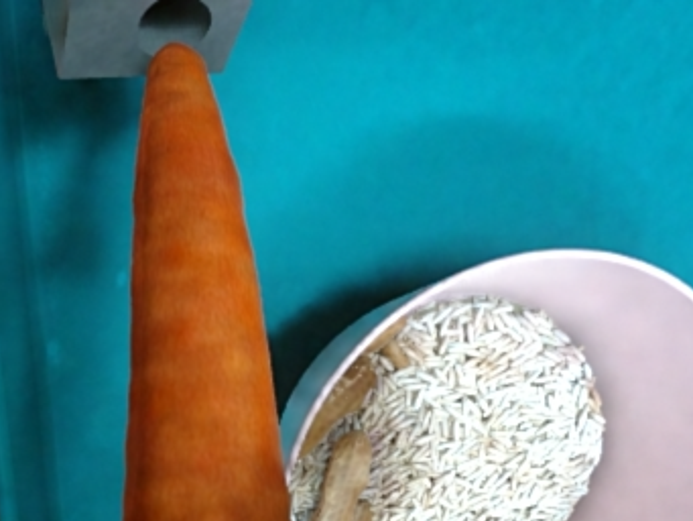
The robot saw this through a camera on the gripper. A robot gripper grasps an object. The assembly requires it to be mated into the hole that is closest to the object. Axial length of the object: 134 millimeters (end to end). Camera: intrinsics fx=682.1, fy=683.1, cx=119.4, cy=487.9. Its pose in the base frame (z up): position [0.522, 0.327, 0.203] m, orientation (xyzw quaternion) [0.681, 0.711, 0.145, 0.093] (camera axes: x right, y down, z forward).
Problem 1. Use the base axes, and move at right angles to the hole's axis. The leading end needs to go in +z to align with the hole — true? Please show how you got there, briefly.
Move right ≈ 0.8 mm, along [-0.34, 0.92, 0.20]
Move away from the camera ≈ -2.4 mm, along [0.40, 0.33, -0.85]
z: 0.8 × 0.2 + -2.4 × -0.85 = 2.2 mm
=> yes
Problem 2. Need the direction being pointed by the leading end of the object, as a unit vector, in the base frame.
[-0.87, -0.06, -0.48]
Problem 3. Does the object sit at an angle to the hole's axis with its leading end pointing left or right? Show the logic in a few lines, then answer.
Leading end at (174, 48)
50 mm back along its center line: (190, 312)
If it were straight, that would be at (236, 307)
The difference has a component of 45.5 px left
At about 6.06 px/mm, that's 45.5 / 6.06 = 7.5 mm
Its tail end leans asin(7.5 / 50) = 9° that way, so its leading end points right
=> right
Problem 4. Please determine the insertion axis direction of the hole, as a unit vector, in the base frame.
[-0.85, -0.21, -0.48]
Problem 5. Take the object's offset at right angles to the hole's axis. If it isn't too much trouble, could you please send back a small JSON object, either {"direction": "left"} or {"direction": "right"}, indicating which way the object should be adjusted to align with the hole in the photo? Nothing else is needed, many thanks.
{"direction": "right"}
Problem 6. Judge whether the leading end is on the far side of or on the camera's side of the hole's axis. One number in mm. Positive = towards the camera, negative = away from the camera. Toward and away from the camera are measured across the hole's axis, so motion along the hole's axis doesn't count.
-2.4
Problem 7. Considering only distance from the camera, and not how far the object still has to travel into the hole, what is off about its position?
It is too far from the camera
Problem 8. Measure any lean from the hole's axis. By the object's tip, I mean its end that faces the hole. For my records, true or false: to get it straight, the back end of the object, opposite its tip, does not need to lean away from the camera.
False
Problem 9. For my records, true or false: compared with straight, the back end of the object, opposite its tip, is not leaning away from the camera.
True
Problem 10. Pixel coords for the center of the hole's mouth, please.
(173, 26)
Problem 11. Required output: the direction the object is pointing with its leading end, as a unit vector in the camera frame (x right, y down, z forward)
[-0.04, -0.99, 0.16]
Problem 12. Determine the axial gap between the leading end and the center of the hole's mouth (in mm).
2.1 mm
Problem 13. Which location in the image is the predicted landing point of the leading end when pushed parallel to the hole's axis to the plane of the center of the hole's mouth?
(172, 38)
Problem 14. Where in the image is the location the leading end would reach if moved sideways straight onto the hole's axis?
(176, 37)
